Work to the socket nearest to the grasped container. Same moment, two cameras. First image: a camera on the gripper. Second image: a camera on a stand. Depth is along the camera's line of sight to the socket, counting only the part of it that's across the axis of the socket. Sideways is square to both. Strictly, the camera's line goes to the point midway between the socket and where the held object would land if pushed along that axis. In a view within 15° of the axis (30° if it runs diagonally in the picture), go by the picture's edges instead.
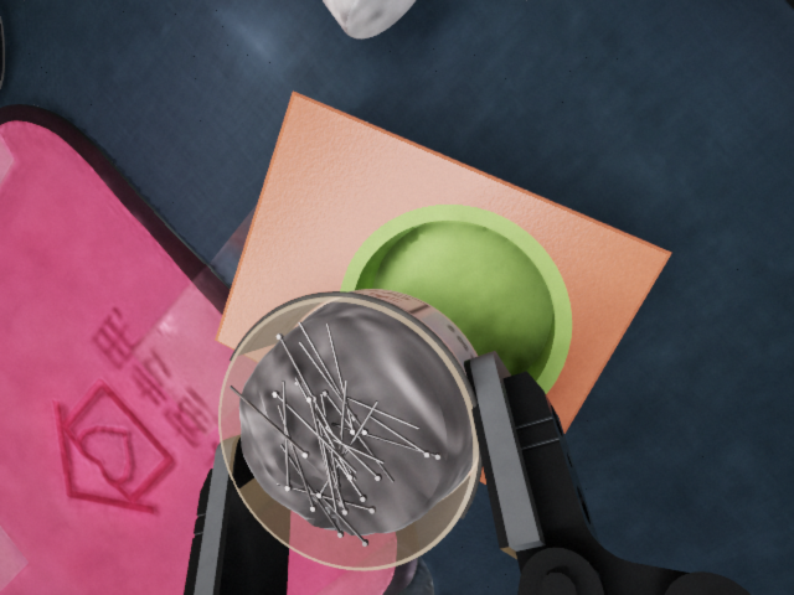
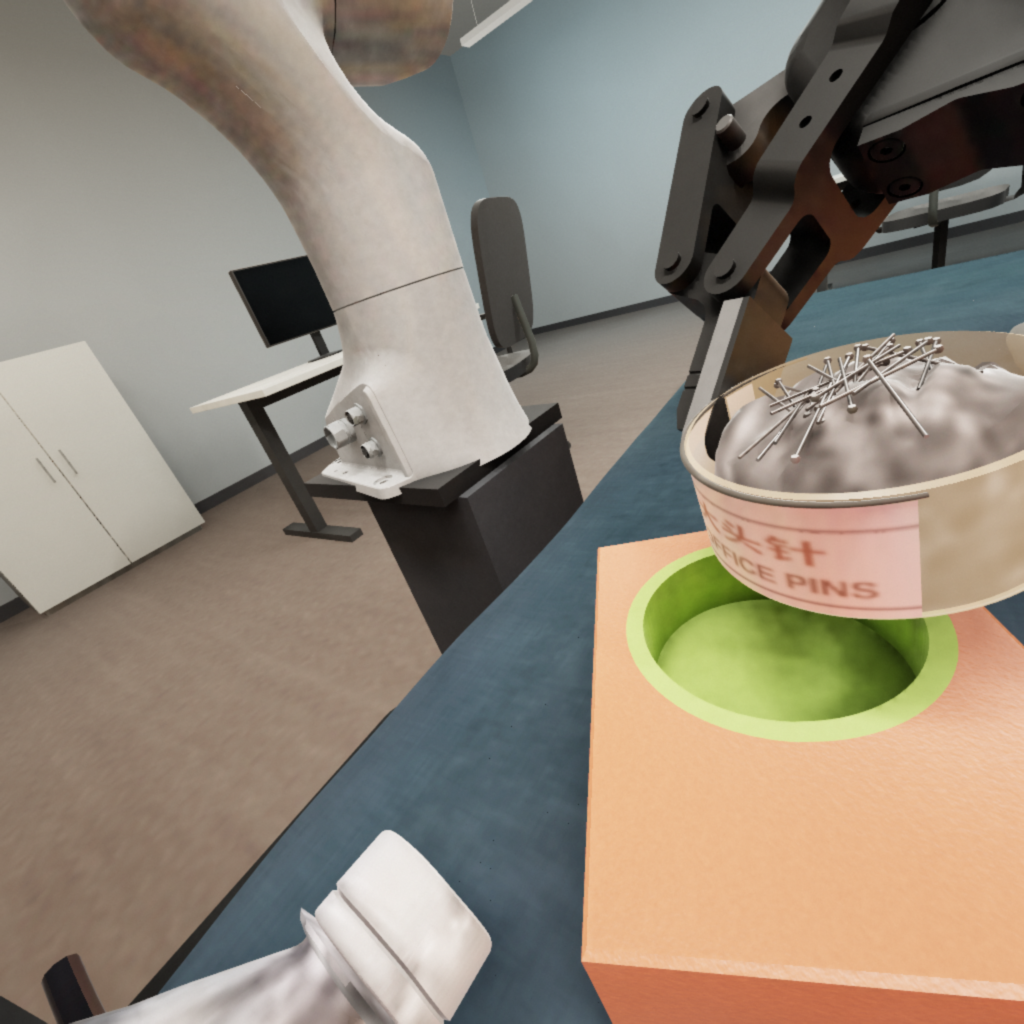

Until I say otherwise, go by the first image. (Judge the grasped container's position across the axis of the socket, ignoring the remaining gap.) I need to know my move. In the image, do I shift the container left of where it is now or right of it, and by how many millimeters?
Right of it, 12.9 mm

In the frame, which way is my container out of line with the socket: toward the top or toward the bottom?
bottom

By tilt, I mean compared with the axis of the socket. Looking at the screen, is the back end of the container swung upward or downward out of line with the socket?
upward
